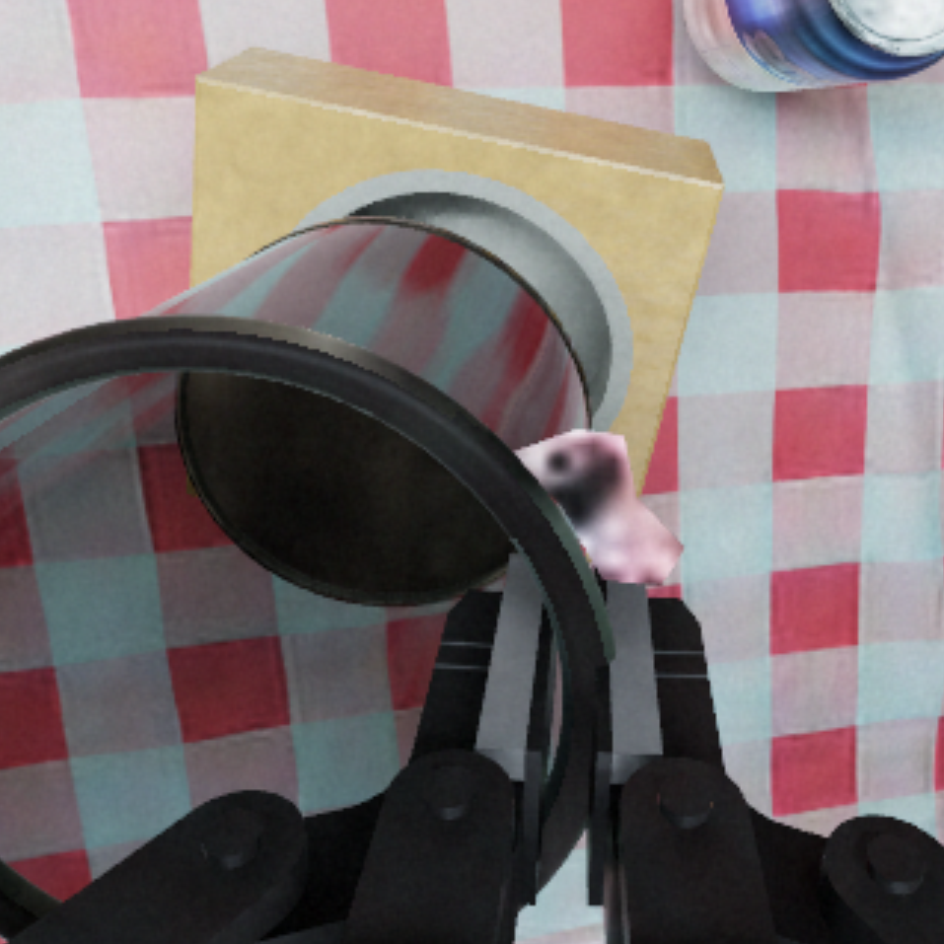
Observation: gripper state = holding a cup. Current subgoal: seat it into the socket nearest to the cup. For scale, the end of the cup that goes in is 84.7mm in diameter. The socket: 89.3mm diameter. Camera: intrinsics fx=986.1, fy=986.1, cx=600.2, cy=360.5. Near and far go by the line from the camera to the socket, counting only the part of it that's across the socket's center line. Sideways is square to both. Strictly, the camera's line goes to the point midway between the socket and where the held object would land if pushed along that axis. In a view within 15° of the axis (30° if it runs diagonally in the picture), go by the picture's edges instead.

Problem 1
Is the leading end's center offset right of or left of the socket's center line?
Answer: left

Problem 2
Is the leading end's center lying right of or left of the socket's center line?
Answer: left

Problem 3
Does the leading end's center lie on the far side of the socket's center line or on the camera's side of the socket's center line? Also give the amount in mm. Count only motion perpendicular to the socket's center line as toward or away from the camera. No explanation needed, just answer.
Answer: camera's side, 12.6 mm

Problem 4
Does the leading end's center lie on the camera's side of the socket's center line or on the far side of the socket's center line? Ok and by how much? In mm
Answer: camera's side, 12.6 mm

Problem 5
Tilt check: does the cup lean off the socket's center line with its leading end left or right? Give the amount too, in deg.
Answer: right, 4°

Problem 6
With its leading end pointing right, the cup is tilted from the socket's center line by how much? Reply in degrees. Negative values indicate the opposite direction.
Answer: 4

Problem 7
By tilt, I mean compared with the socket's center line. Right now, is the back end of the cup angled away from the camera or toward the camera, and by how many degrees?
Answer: Toward the camera, 10 degrees
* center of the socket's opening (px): (446, 352)
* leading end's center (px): (387, 419)
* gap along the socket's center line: 61.2 mm
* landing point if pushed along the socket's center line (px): (432, 302)
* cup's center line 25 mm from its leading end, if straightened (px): (360, 487)
